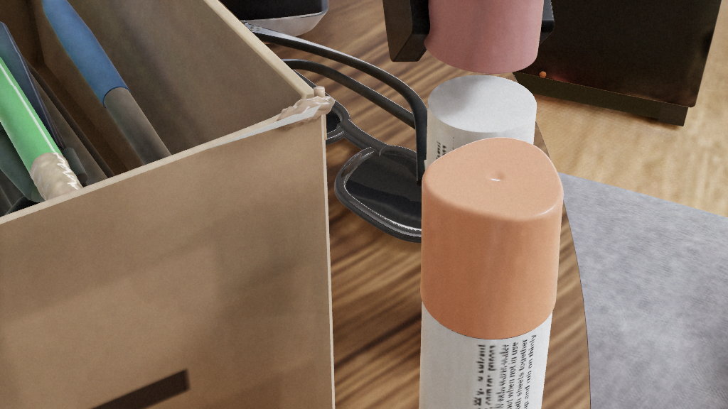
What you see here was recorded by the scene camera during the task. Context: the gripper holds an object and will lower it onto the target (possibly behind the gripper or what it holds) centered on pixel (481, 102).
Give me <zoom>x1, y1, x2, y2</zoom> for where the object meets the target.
<zoom>420, 0, 610, 190</zoom>
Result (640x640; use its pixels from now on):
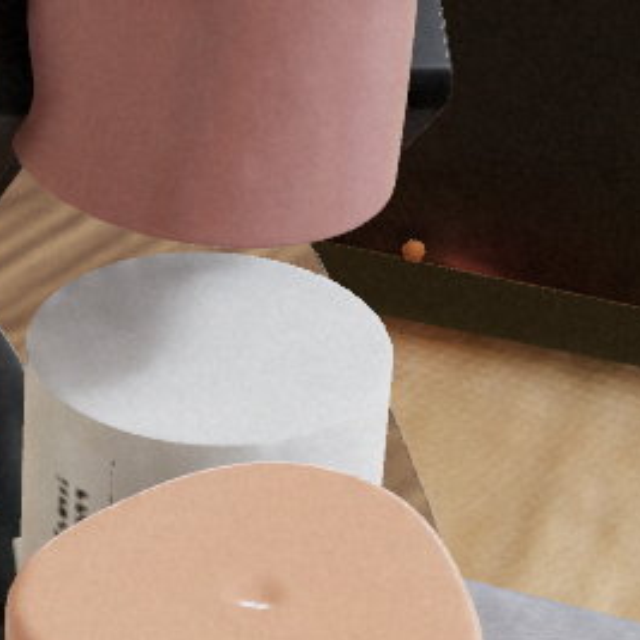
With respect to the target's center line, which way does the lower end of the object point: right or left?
left
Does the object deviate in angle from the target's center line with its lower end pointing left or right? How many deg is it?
left, 5 deg
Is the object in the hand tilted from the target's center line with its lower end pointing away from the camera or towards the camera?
towards
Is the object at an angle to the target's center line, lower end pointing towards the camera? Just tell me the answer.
yes
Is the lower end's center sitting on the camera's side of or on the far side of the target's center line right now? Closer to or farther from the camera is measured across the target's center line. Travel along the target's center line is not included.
far side
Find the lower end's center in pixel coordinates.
[202, 157]
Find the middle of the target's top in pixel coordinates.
[208, 343]
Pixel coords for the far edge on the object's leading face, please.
[206, 73]
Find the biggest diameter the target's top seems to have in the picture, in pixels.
368 px
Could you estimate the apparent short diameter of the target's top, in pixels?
194 px
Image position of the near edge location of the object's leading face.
[197, 248]
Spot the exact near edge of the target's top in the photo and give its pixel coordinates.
[203, 444]
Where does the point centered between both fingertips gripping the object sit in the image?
[170, 159]
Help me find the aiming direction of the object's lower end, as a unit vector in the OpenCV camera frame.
[-0.08, 0.82, 0.57]
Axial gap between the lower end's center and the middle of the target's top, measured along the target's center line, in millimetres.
14 mm
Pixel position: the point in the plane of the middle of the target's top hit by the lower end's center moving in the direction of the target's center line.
[192, 326]
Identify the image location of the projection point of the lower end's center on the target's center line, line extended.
[218, 173]
